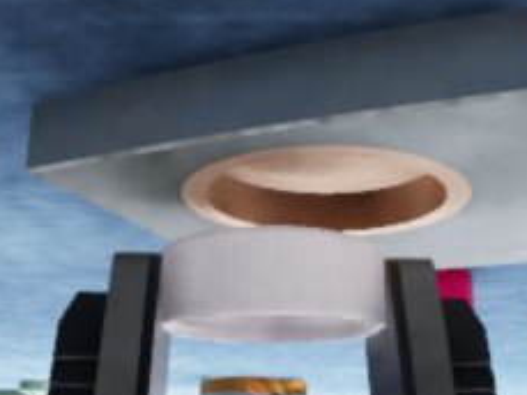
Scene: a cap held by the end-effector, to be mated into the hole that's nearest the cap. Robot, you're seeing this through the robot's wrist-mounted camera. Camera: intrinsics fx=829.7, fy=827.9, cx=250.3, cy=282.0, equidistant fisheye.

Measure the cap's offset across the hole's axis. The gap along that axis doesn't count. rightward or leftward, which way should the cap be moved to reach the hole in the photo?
rightward
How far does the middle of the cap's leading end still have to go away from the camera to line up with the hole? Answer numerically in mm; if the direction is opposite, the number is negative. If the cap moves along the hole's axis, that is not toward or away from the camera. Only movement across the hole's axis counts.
3.3
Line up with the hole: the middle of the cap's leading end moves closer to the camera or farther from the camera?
Farther
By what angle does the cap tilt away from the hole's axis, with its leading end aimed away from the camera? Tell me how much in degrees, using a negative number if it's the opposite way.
-1.5
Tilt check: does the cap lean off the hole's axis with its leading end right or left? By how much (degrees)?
Left, 0.6°
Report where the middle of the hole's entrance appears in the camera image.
(326, 198)
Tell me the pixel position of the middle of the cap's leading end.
(272, 251)
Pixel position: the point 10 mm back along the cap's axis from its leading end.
(272, 320)
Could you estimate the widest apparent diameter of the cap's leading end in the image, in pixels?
223 px
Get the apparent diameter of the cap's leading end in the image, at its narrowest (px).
50 px
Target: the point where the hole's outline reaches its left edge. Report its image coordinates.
(206, 198)
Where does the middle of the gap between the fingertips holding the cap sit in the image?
(272, 326)
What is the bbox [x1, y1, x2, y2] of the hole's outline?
[205, 156, 447, 231]
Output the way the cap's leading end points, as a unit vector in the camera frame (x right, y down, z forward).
[0.01, -0.98, 0.19]
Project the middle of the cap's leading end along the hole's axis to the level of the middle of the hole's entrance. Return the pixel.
(273, 191)
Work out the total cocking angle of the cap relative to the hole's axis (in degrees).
1.6°
